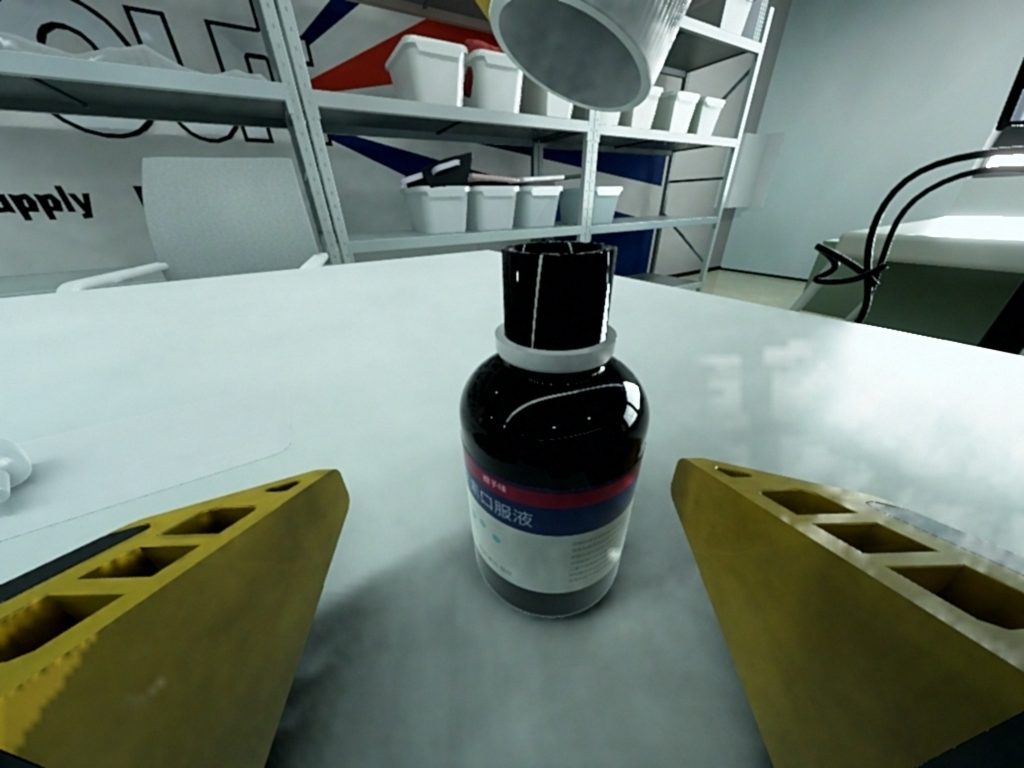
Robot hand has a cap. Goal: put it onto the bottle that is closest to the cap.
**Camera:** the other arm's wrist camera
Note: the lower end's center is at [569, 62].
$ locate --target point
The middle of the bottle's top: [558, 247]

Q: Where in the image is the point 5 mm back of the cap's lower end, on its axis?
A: [583, 22]

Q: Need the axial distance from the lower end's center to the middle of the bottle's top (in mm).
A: 27.6 mm

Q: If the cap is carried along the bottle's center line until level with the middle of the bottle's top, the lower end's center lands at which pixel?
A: [560, 248]

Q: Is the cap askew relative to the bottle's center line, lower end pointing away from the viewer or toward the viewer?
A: toward

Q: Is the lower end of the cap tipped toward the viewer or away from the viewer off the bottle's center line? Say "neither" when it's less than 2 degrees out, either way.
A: toward

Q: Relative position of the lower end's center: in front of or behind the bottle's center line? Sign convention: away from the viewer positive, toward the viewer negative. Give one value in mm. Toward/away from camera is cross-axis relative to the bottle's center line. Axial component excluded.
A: -1.5

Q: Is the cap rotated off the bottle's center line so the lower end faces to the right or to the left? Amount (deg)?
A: left, 22 degrees

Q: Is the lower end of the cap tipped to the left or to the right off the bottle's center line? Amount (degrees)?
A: left, 22 degrees
